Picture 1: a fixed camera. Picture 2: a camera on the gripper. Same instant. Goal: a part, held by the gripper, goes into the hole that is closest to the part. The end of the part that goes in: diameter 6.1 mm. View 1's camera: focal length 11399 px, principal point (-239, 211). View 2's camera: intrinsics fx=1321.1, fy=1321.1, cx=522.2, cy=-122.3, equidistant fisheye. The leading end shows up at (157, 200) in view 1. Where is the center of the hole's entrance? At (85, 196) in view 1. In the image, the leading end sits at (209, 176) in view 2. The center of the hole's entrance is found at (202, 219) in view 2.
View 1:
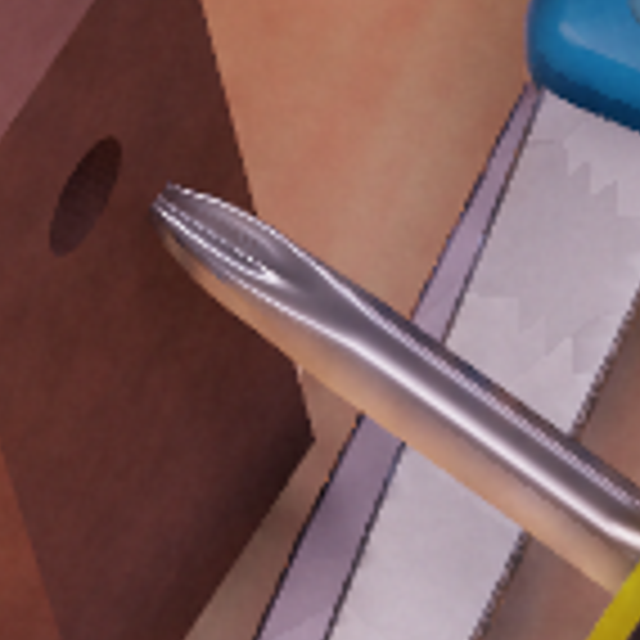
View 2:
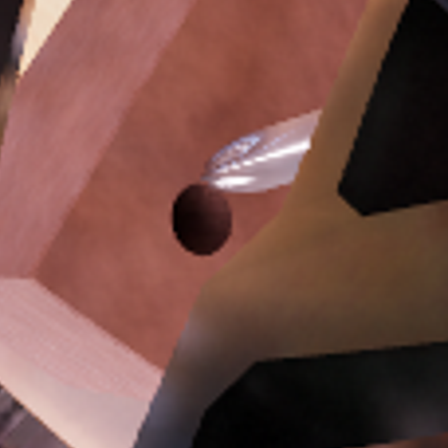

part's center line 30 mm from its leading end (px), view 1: (560, 495)
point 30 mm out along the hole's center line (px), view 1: (513, 412)
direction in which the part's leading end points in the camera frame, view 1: [-0.80, -0.59, 0.14]
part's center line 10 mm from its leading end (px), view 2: (278, 154)
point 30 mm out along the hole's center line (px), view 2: (384, 210)
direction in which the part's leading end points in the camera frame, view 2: [-0.84, 0.35, 0.42]
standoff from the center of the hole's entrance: 3 mm
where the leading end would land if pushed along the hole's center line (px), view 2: (195, 177)
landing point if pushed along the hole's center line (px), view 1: (120, 181)
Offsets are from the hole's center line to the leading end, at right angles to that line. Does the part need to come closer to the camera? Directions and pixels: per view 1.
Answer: Yes.
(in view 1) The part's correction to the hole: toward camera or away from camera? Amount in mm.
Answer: Toward camera, 4 mm.
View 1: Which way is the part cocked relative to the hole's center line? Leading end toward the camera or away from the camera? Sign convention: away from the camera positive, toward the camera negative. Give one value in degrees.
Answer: -13
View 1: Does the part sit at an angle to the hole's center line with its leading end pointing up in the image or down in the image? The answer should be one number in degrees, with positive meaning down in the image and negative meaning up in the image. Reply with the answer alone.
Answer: -10
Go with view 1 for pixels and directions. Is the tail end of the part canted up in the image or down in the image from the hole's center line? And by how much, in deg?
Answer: down, 10 degrees
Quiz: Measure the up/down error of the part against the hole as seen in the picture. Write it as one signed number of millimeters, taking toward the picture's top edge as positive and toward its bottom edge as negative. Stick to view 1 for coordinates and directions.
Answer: +2 mm
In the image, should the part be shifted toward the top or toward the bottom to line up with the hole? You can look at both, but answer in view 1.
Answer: Toward the bottom
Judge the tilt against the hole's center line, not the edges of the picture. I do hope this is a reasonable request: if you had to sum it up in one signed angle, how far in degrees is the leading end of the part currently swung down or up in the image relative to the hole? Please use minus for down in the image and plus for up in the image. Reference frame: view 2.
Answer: -9°
